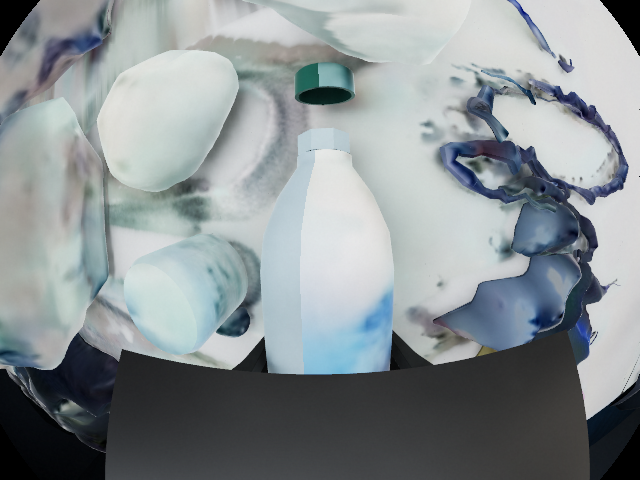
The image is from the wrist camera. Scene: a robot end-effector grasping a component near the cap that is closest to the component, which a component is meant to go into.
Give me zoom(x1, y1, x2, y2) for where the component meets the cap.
zoom(190, 70, 480, 360)
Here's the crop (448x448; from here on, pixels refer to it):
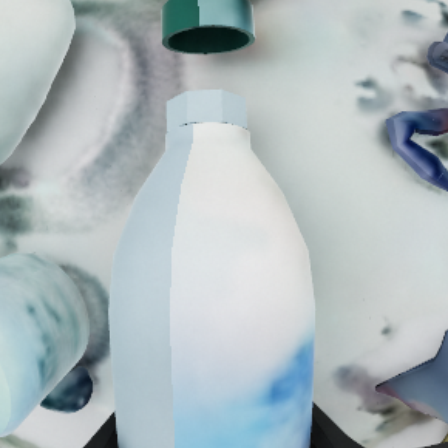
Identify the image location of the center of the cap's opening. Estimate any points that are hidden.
(208, 41)
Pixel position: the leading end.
(206, 105)
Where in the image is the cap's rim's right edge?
(250, 40)
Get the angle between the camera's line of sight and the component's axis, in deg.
68
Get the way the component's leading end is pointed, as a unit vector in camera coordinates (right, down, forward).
[-0.02, -1.00, -0.02]
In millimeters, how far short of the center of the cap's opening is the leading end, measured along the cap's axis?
25 mm
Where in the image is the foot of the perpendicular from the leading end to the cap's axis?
(211, 106)
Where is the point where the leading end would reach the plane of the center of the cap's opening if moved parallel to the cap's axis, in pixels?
(203, 38)
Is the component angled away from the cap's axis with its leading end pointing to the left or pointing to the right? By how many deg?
1° right
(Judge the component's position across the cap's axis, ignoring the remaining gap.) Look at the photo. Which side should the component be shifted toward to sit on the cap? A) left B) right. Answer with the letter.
B
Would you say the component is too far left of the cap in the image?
Yes
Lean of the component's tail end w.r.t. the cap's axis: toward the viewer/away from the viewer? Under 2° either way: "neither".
toward
